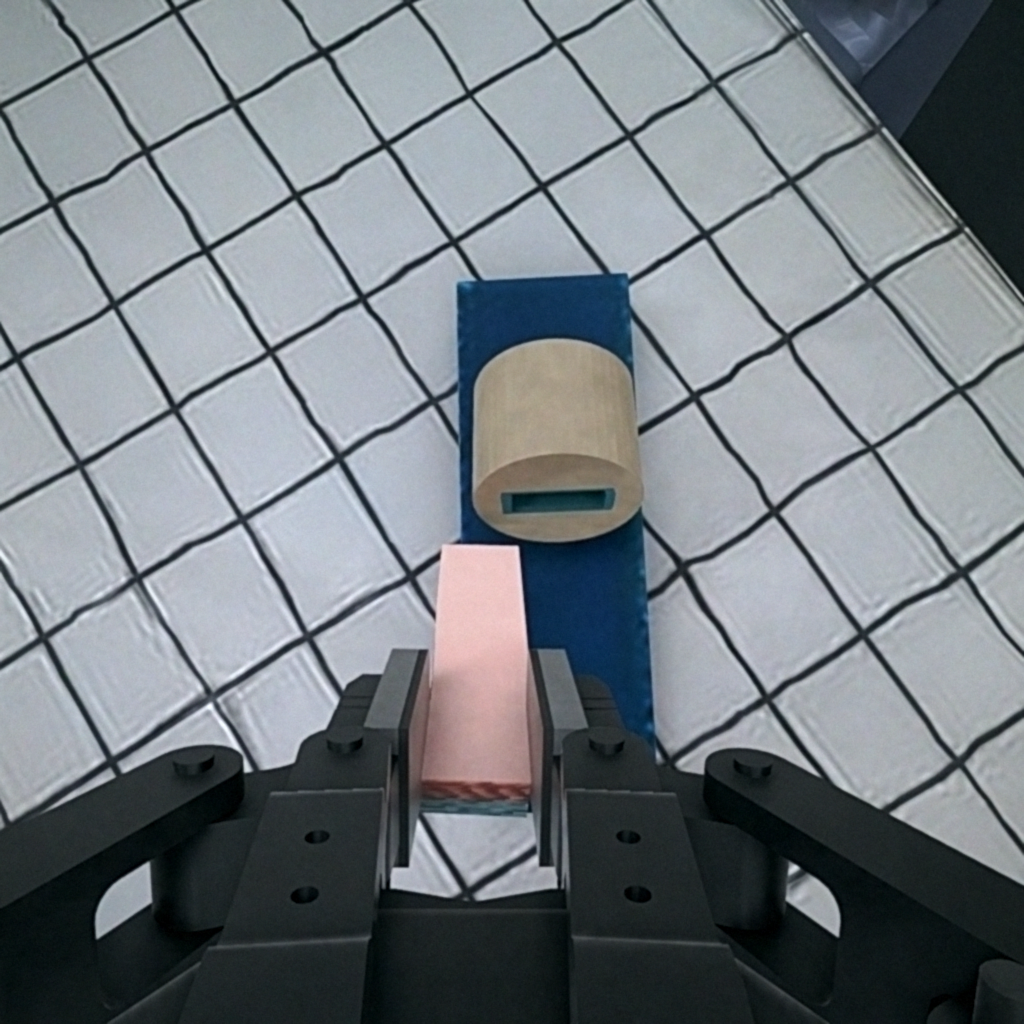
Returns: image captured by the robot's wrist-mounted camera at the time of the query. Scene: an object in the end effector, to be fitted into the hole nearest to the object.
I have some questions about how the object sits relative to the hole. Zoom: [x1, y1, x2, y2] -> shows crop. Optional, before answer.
[320, 460, 730, 870]
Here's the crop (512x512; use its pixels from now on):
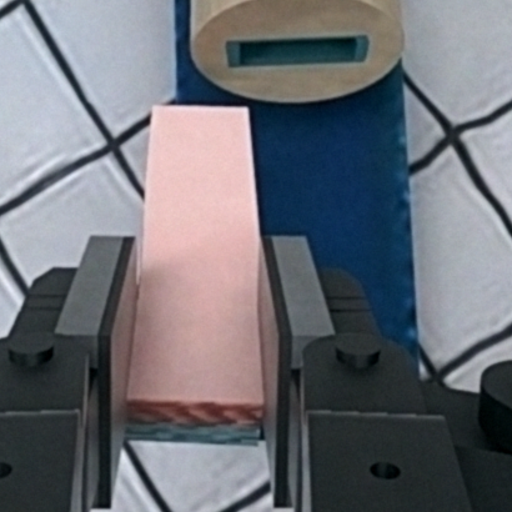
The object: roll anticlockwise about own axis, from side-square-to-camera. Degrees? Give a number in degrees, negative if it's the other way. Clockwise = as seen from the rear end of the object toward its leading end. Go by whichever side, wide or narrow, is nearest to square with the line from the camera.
0
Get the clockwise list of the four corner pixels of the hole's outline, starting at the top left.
(236, 42), (357, 37), (356, 60), (239, 65)
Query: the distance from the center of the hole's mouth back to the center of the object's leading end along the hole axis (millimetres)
11.8
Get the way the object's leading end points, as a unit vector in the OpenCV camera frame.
[-0.02, -0.53, 0.85]
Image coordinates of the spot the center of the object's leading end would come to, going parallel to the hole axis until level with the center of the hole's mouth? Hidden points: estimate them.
(201, 62)
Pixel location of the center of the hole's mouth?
(297, 51)
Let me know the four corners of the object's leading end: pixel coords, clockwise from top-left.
(152, 105), (248, 106), (247, 121), (153, 120)
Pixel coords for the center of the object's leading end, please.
(200, 113)
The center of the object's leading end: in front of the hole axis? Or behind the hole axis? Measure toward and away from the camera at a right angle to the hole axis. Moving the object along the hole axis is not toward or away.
Behind
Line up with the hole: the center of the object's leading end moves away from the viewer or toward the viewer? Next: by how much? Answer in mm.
3.6 mm toward
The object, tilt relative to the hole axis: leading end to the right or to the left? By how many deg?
1° left
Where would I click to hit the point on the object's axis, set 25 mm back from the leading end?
(199, 193)
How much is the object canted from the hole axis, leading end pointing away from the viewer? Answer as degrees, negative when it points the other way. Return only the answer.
27
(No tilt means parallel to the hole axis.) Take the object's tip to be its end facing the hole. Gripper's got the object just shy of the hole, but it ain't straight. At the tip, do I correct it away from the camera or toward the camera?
Toward
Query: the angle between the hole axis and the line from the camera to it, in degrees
59
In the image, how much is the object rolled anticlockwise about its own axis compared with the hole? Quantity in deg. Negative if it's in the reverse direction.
-6
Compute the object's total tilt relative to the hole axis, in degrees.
27
